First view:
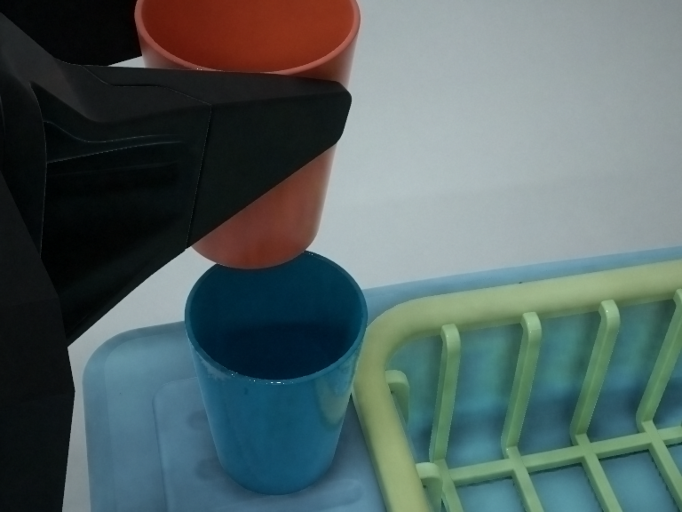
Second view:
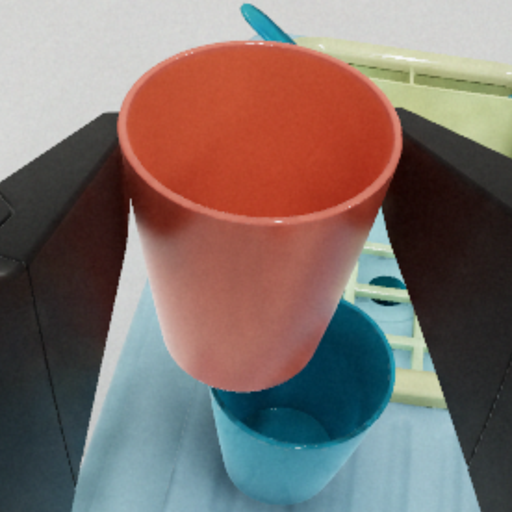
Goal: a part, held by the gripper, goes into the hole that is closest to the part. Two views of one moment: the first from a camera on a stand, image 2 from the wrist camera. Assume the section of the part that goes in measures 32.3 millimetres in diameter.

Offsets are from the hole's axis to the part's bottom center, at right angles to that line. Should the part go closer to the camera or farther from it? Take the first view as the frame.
Closer
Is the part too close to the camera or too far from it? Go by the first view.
Too far
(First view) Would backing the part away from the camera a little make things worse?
Yes
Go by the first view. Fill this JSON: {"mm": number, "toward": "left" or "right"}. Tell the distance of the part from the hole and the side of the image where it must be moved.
{"mm": 5, "toward": "right"}
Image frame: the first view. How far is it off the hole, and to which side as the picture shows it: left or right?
5 mm to the left
